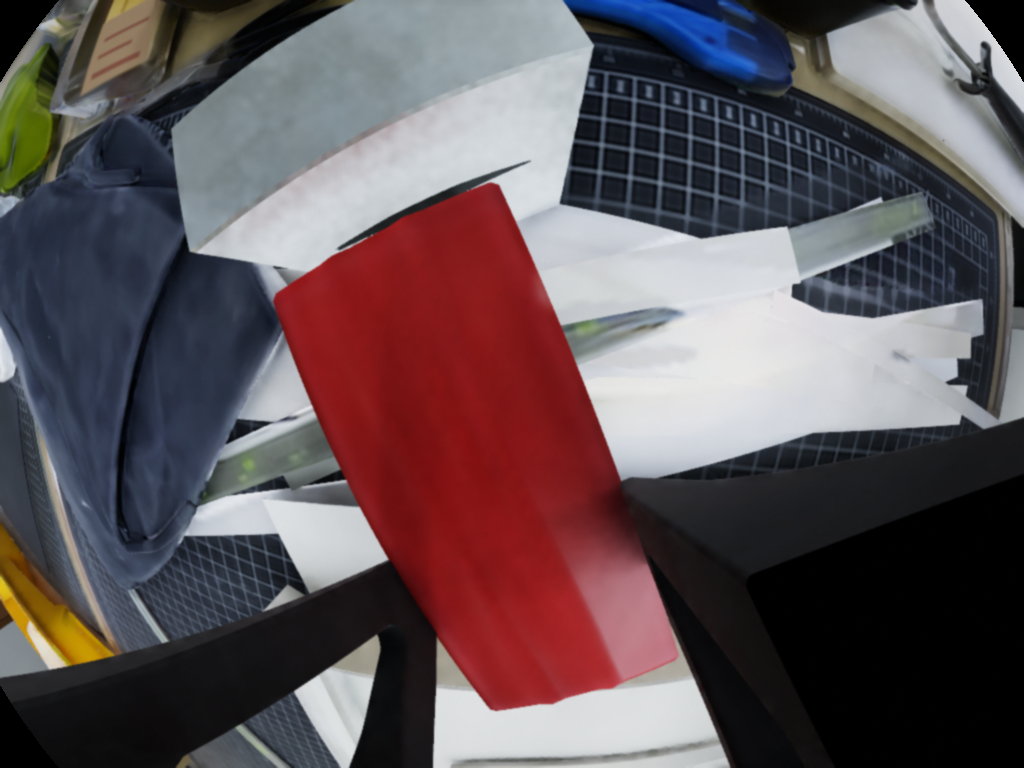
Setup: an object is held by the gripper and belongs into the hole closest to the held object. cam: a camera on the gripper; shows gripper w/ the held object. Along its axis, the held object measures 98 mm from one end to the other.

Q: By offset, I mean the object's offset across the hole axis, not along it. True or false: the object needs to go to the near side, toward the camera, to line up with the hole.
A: False
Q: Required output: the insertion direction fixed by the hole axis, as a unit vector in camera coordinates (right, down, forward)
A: [-0.38, -0.92, -0.12]
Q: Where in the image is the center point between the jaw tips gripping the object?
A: (519, 552)
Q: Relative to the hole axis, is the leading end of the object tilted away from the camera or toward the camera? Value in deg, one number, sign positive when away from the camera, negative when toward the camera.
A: 1
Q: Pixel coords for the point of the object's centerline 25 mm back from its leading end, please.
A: (431, 378)
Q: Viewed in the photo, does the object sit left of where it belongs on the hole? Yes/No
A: Yes
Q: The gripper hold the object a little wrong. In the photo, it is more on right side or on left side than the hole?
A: Left side
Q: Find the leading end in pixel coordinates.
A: (374, 237)
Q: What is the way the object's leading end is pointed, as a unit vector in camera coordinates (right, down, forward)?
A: [-0.39, -0.92, -0.10]
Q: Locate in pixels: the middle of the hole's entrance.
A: (429, 202)
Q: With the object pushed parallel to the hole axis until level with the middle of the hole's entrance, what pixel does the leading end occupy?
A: (359, 198)
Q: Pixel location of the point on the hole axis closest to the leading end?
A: (442, 236)
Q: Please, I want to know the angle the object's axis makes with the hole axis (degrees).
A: 1 degree
